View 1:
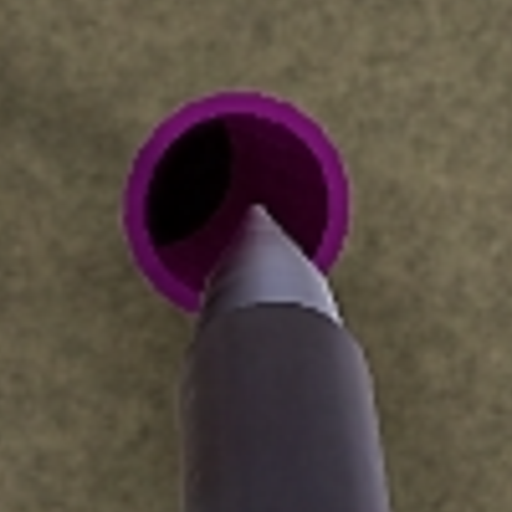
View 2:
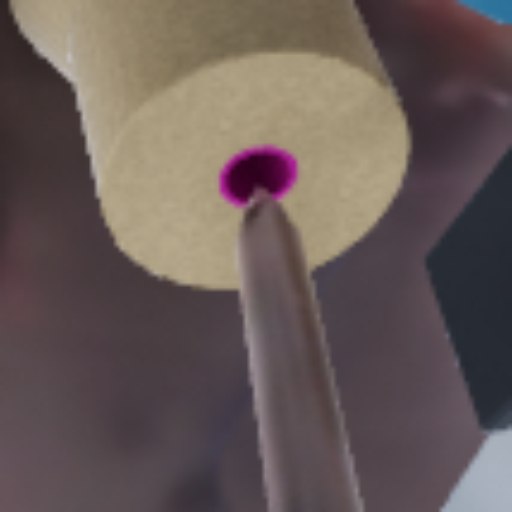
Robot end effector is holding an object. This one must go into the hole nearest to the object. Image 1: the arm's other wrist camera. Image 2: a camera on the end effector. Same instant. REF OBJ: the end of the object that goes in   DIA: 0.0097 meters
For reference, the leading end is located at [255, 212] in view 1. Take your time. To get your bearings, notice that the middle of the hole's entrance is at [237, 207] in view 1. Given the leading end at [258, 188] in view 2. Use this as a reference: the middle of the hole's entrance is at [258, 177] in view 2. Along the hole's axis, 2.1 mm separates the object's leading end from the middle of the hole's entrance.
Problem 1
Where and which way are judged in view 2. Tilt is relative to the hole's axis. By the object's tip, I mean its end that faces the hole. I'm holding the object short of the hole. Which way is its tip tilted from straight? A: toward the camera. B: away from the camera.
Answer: B

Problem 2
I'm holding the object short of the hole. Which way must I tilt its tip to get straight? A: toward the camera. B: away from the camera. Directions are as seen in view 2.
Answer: A
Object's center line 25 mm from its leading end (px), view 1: [277, 429]
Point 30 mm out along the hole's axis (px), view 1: [375, 277]
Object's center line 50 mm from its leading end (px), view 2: [286, 342]
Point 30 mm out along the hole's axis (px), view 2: [304, 315]
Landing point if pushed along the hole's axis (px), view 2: [255, 179]
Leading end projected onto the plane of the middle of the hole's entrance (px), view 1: [247, 208]

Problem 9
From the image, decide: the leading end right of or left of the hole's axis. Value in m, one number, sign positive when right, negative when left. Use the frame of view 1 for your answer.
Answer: +0.001
